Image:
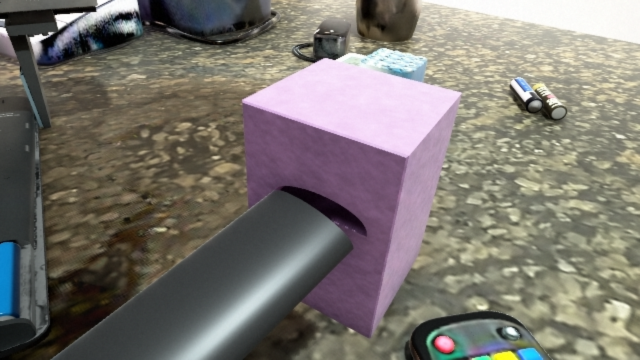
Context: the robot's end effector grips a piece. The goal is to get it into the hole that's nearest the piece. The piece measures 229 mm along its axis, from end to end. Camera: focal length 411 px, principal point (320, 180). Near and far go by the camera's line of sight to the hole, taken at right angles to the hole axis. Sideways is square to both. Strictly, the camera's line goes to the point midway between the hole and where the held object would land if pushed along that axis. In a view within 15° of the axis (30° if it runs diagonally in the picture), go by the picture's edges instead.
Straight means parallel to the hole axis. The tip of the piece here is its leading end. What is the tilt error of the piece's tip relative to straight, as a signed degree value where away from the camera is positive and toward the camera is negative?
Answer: -14.1°
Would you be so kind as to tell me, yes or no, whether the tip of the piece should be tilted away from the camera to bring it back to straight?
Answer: Yes
